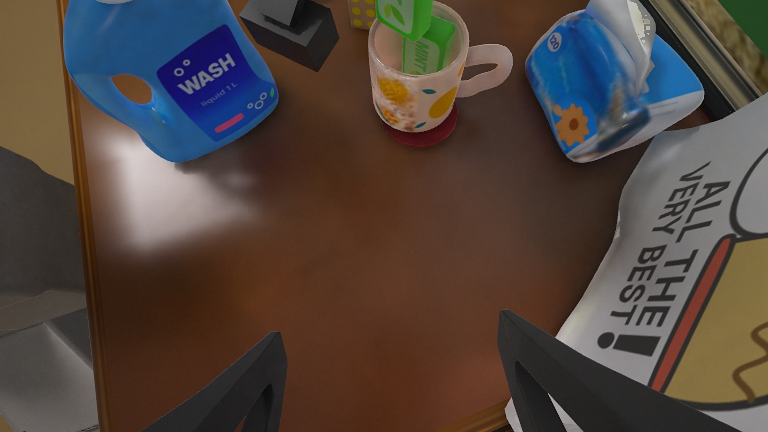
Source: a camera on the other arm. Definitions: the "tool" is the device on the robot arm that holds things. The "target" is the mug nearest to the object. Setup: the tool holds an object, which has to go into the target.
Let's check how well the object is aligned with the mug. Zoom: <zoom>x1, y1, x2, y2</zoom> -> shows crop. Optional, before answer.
<zoom>320, 0, 520, 200</zoom>
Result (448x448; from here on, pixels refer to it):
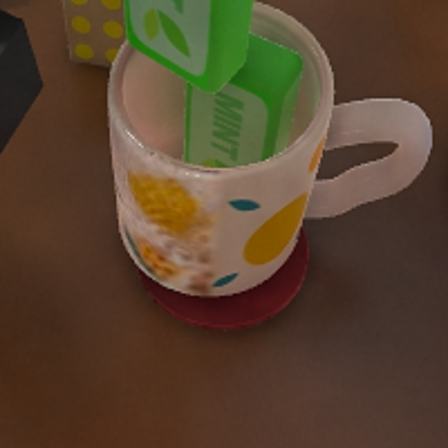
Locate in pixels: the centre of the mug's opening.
[221, 81]
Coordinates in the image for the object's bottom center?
[185, 56]
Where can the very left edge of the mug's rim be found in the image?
[119, 78]
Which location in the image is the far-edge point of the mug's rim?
[225, 2]
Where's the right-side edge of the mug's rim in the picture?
[324, 85]
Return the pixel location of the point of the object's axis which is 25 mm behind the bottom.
[186, 3]
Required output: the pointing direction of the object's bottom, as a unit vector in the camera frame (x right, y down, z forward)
[0.03, 0.28, 0.96]
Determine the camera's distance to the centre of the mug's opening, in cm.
37.0 cm
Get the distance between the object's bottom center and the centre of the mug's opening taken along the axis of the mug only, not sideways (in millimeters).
5.4 mm
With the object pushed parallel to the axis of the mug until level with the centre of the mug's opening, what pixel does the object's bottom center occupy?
[184, 66]
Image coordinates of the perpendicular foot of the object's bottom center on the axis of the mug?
[222, 71]
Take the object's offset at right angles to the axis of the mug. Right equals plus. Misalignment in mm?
-15.5 mm
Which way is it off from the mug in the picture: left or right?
Left
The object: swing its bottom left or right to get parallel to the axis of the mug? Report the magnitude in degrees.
0 deg
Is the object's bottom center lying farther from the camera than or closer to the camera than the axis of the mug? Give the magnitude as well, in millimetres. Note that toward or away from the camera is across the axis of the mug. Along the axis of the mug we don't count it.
Farther, 7.2 mm
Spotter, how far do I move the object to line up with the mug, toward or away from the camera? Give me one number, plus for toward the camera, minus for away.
+7.2 mm
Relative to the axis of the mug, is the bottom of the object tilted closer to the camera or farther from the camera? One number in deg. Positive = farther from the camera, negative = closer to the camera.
1
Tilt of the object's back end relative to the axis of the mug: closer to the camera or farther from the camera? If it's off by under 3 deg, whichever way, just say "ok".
ok
